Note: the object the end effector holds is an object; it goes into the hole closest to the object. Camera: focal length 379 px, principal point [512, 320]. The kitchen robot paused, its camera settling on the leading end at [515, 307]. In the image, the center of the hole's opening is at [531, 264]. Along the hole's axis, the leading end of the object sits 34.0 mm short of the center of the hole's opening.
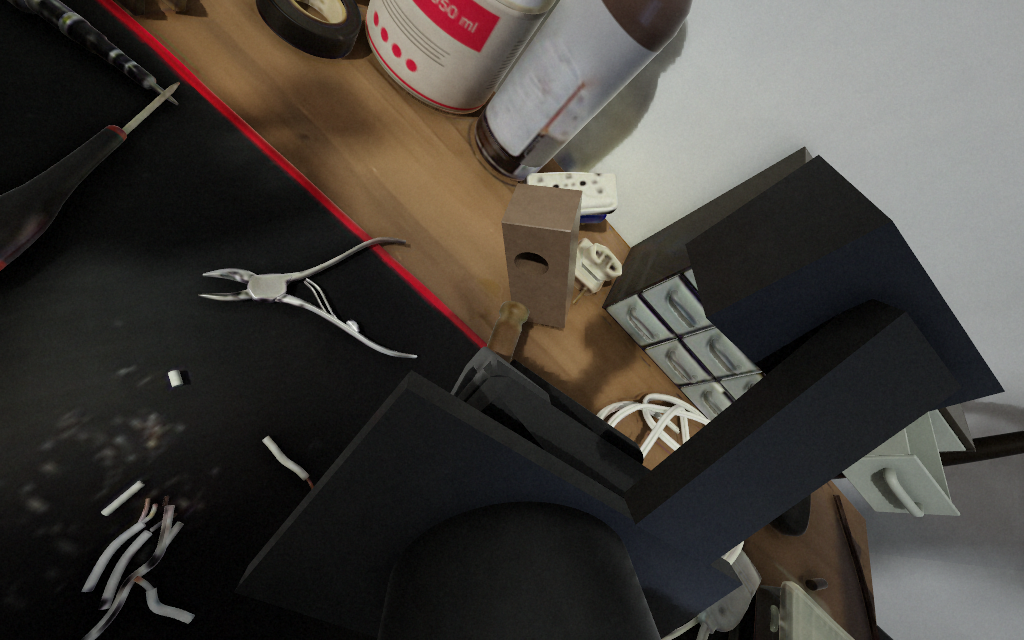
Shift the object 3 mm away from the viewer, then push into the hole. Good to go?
Yes. It's already straight, so go ahead.
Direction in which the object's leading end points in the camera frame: [0.27, -0.80, 0.54]
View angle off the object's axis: 55°
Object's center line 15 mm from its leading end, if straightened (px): [507, 331]
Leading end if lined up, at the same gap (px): [515, 310]
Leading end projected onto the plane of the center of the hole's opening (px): [531, 261]
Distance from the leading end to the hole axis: 3 mm
